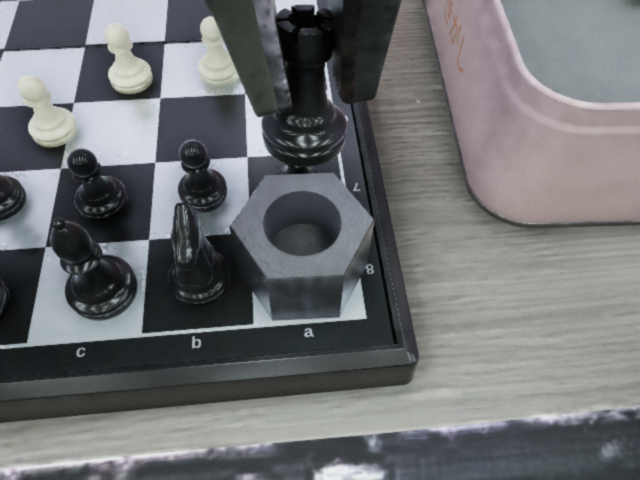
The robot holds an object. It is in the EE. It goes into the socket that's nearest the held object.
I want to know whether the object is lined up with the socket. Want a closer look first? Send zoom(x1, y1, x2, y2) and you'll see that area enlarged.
zoom(160, 10, 520, 370)
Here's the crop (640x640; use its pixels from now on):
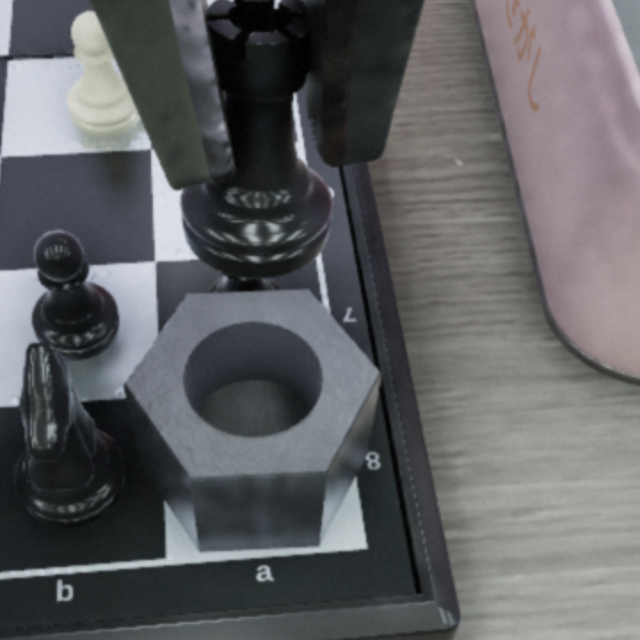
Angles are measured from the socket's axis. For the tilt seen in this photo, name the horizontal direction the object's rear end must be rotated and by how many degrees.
Left, 1.6°
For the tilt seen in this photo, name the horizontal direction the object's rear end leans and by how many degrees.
Right, 1.6°
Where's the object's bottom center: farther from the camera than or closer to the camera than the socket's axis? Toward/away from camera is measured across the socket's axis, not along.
closer
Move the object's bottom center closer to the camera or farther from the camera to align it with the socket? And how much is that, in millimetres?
2.6 mm farther
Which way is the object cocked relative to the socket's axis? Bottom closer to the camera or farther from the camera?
closer
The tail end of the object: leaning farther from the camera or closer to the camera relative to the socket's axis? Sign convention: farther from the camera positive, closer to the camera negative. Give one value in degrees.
9.1
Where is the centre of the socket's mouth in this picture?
(253, 377)
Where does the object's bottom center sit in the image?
(256, 233)
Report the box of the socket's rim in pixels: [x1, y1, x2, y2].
[183, 321, 323, 437]
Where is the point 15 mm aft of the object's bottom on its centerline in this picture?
(258, 123)
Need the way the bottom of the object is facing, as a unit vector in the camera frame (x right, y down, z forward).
[-0.04, 0.66, 0.75]
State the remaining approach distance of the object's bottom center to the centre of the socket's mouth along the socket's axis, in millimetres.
34.4 mm
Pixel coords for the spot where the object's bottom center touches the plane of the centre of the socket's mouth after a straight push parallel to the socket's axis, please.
(257, 391)
